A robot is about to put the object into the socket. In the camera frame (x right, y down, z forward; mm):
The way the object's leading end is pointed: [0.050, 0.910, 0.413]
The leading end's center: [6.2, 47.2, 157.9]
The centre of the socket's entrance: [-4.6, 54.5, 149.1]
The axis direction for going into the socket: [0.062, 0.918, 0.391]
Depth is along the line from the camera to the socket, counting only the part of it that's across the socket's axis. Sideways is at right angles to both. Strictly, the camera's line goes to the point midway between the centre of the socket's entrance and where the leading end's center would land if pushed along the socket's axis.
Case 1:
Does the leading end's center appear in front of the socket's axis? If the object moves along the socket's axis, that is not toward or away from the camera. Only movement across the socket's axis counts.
No

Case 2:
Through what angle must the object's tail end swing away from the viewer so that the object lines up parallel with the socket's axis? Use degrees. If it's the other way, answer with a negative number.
1

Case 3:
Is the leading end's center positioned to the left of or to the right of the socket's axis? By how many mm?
11.4 mm right

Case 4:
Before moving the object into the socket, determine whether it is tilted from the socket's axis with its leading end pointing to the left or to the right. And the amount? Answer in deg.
1° left
